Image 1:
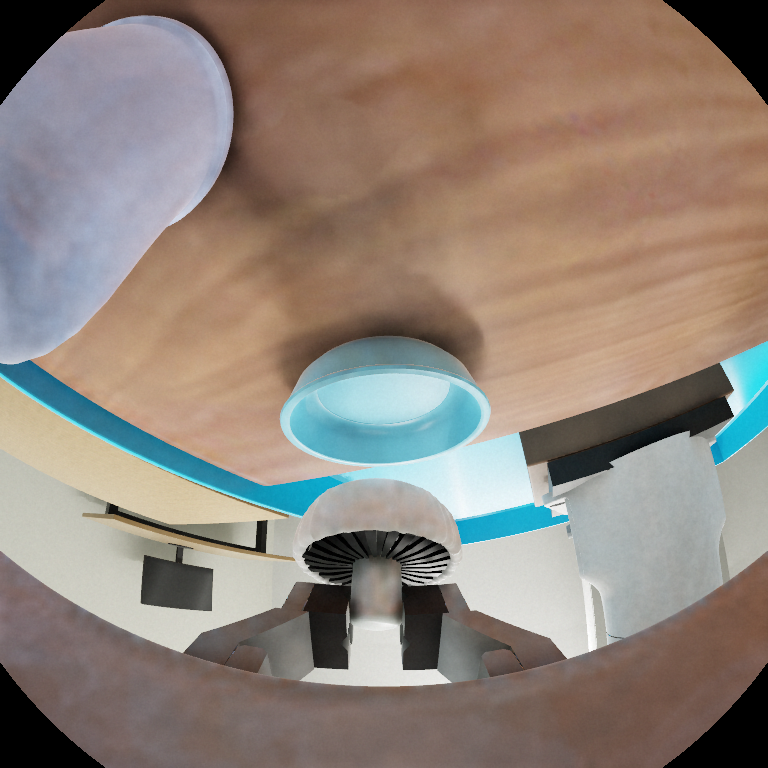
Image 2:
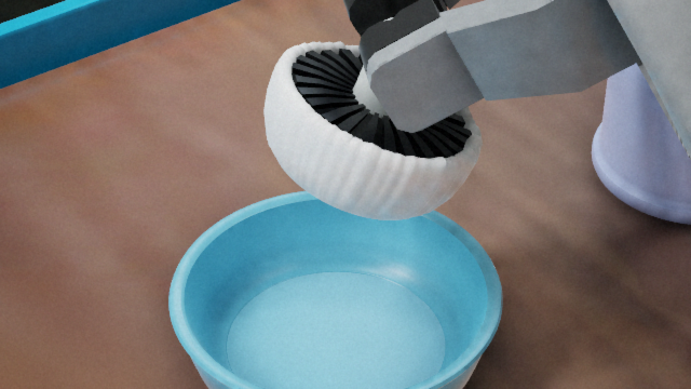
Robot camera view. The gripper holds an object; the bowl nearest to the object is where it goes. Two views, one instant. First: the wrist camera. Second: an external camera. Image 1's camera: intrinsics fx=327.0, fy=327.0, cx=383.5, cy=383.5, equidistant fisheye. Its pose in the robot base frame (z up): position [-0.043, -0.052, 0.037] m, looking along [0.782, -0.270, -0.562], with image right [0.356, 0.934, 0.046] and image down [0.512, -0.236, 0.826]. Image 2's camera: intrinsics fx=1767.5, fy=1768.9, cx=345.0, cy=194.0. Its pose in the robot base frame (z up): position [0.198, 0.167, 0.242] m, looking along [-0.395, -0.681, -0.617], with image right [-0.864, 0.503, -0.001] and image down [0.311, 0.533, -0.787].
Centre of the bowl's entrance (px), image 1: (386, 431)
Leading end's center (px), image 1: (378, 511)
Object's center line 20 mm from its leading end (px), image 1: (377, 571)
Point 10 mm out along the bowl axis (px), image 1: (387, 458)
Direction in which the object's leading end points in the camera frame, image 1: [0.01, -0.55, 0.83]
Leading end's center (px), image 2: (349, 173)
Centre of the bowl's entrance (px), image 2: (335, 290)
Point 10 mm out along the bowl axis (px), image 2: (335, 255)
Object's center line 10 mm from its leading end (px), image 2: (366, 134)
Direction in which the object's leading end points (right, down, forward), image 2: [-0.36, 0.80, 0.48]
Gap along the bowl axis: 29 mm
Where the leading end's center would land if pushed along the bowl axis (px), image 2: (349, 277)
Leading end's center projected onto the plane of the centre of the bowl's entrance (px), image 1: (375, 427)

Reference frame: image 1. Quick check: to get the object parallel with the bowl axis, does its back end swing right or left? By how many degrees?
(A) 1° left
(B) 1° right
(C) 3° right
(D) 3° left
C

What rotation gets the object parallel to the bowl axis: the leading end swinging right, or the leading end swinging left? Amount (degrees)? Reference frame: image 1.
3° left

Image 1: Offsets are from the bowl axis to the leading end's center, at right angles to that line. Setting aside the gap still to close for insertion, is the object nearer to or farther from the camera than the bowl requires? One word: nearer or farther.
nearer

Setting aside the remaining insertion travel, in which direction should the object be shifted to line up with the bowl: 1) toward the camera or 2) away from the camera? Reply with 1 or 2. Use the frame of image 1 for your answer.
2

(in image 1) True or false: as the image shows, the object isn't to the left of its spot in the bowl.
False

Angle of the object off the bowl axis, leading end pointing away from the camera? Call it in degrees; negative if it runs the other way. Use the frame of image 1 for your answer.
22

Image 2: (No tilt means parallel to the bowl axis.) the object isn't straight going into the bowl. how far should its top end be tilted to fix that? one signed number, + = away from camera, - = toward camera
-7°

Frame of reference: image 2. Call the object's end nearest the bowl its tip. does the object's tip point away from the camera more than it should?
no
